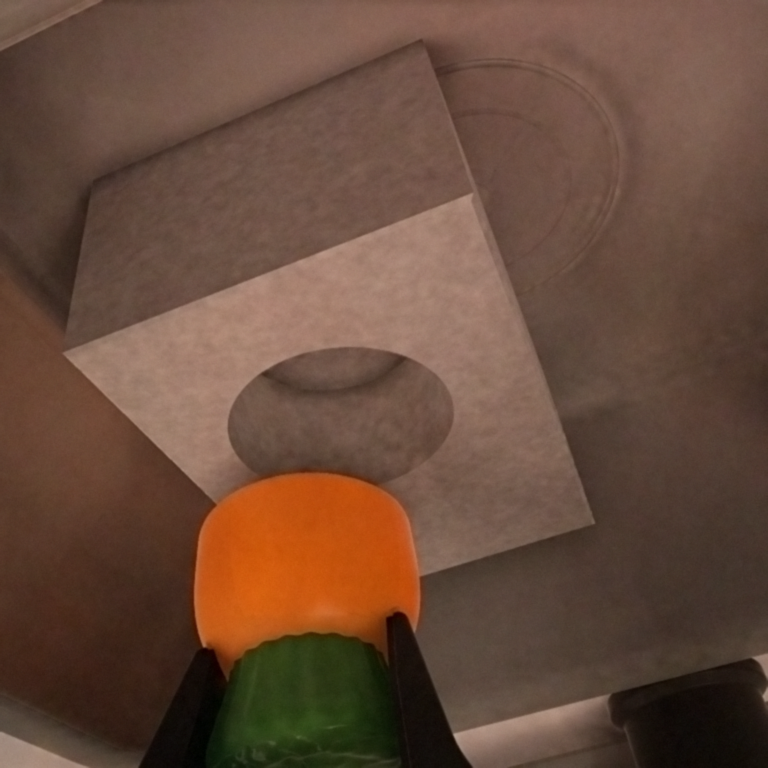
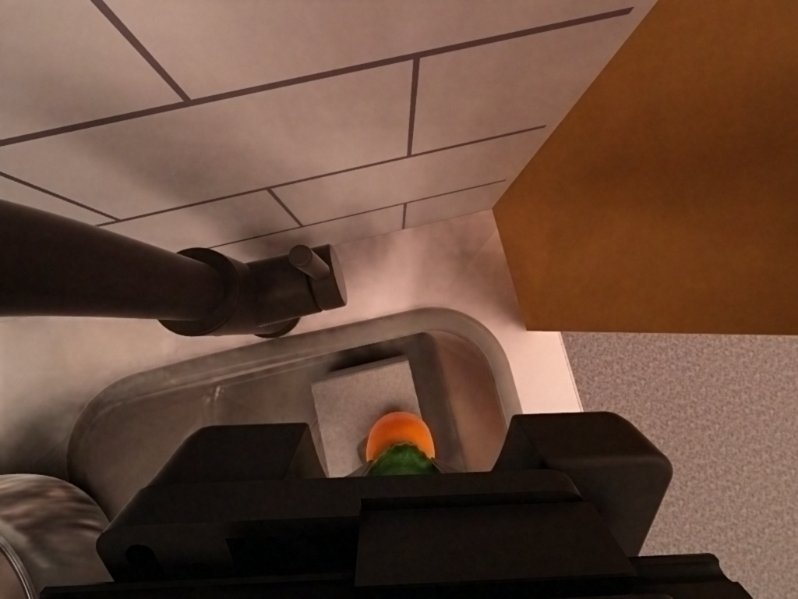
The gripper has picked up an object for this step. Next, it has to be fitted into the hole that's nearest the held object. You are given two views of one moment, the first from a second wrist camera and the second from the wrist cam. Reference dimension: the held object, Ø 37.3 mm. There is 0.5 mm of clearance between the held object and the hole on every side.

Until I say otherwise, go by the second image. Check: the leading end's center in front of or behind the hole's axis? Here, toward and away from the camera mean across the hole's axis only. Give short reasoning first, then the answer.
The second image: leading end at [400, 442], hole at [382, 463]
The first image: leading end at [305, 537], hole at [342, 426]
Let g be the gap along the axis, d the offset away from the second image's camera, and s the offset to the right in the second image
s ≈ 9.9 mm
In the second image it looks -11.4 mm out along the axis: 0.4 g + 0.91 d - 0.05 s = -11.4
In the first image it looks 18.6 mm out along the axis: 0.78 g - 0.63 d + 0.04 s = 18.6
Solving: g = 10.1 mm, d = -16.4 mm
=> In front

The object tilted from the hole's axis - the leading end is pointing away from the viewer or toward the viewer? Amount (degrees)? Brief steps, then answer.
Leading end at [400, 442]
30 mm back along its center line: [400, 470]
If it were straight, that would be at [401, 467]
The difference has a component of 3.4 px away from the viewer
At about 2.18 px/mm, that's 3.4 / 2.18 = 1.6 mm
Its back end leans asin(1.6 / 30) = 3° that way, so its leading end points toward the viewer
=> 3° toward
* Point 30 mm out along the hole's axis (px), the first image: [361, 584]
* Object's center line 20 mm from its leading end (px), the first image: [312, 641]
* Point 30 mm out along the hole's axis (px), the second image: [380, 490]
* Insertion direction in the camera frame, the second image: [-0.01, 0.10, 0.99]
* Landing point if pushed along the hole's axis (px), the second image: [399, 436]
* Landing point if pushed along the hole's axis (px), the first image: [302, 489]

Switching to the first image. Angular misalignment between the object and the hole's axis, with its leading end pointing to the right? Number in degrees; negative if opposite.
0

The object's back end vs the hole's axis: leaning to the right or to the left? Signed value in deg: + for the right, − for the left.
0
